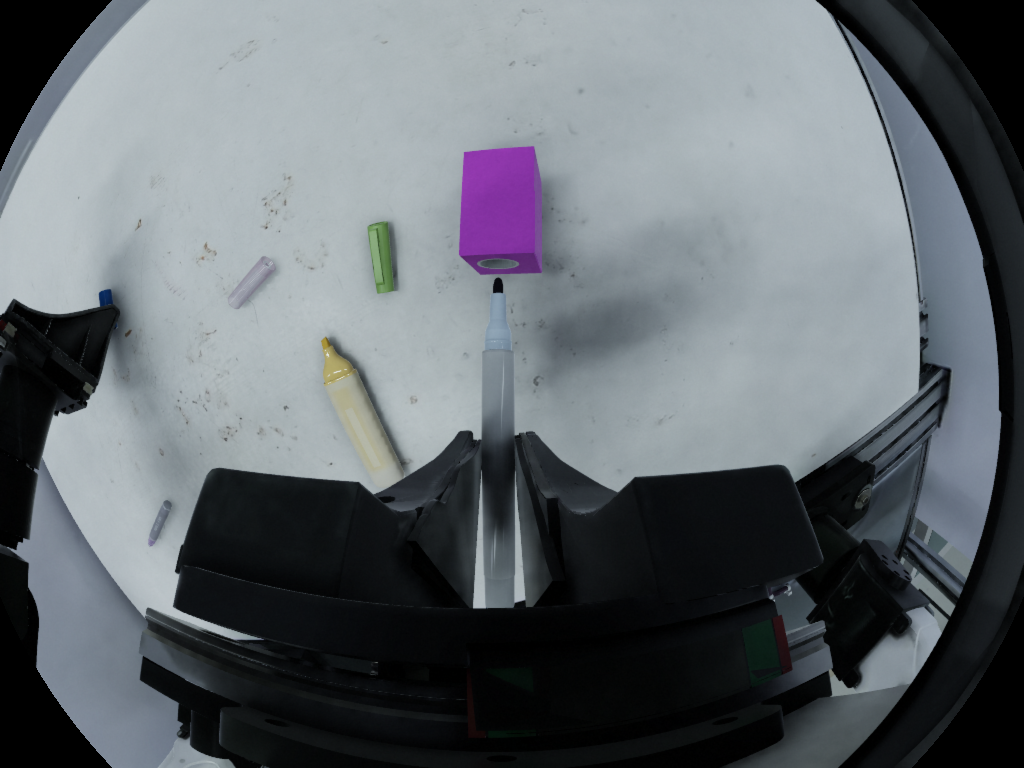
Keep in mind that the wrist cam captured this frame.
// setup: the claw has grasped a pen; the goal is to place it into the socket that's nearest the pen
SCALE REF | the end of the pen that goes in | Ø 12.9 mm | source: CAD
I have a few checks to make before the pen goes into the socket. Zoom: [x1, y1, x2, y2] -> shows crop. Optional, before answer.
[370, 180, 570, 380]
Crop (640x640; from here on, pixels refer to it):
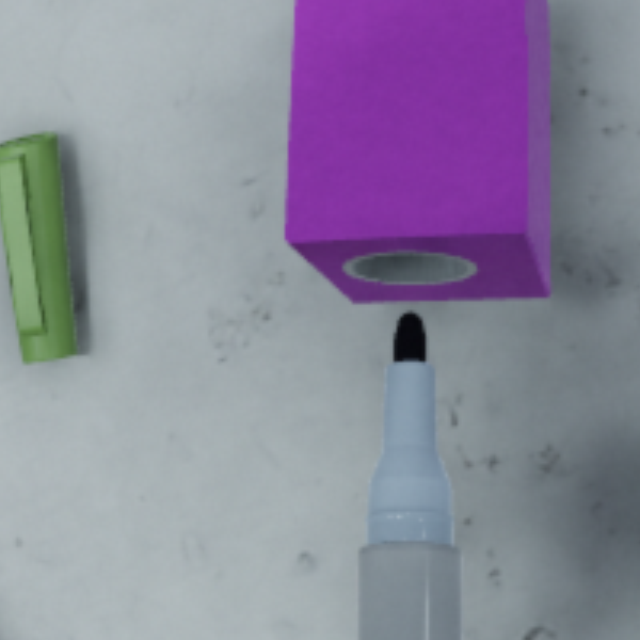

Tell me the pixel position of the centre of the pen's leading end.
x=410, y=312

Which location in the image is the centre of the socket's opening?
x=410, y=268

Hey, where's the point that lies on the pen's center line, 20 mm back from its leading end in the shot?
x=409, y=462

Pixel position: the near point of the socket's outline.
x=410, y=253

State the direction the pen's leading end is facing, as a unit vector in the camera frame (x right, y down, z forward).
[0.00, -1.00, 0.07]

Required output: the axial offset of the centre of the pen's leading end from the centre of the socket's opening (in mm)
8.6 mm

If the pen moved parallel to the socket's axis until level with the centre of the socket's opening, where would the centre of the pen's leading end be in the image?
x=411, y=248

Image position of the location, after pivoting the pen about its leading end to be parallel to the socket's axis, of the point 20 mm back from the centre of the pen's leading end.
x=408, y=466

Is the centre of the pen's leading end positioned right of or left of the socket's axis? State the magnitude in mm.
right, 0.1 mm

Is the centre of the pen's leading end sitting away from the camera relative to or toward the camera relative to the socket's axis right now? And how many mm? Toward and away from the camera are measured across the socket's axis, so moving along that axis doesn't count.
toward, 10.7 mm

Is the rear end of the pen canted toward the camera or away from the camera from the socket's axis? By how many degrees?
toward, 7.8 deg

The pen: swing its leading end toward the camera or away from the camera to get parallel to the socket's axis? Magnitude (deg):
toward, 7.8 deg
